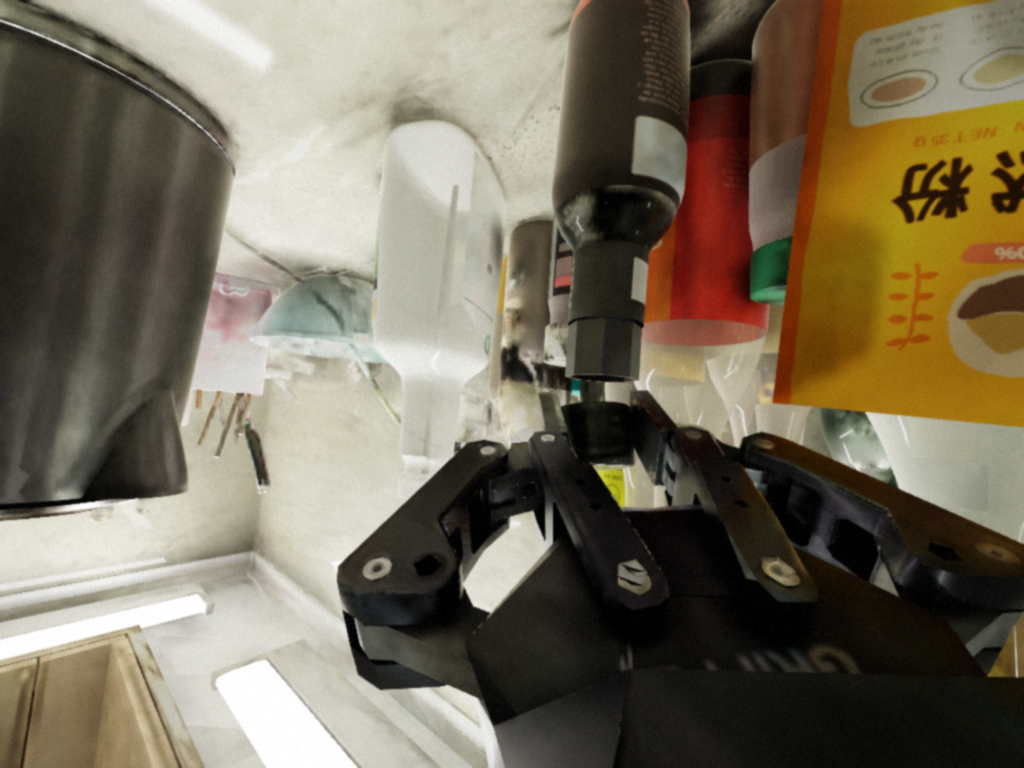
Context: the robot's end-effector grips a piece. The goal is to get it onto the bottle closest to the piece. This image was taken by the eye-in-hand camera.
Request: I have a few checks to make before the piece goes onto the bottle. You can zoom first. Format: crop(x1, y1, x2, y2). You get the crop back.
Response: crop(490, 310, 660, 480)
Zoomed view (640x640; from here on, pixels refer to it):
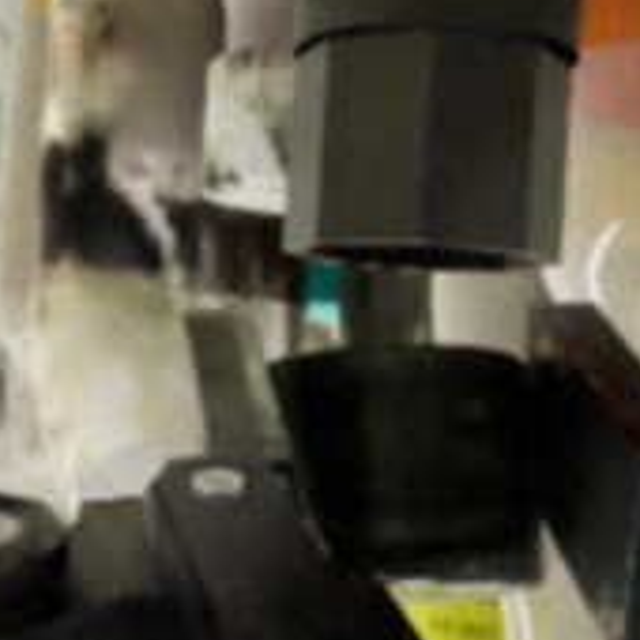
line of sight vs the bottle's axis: 84°
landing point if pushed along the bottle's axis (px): (382, 267)
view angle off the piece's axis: 79°
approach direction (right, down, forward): [0.08, -0.99, 0.08]
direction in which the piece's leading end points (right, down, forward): [-0.03, -0.96, 0.27]
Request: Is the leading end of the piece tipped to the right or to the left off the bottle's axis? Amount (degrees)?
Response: left, 8°
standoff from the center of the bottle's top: 12 mm
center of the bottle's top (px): (418, 257)
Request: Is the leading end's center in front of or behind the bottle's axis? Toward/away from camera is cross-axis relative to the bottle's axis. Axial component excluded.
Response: behind
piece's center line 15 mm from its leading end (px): (386, 509)
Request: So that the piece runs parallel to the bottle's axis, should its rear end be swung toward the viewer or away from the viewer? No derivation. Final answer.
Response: away
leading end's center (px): (375, 376)
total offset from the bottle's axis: 13 mm
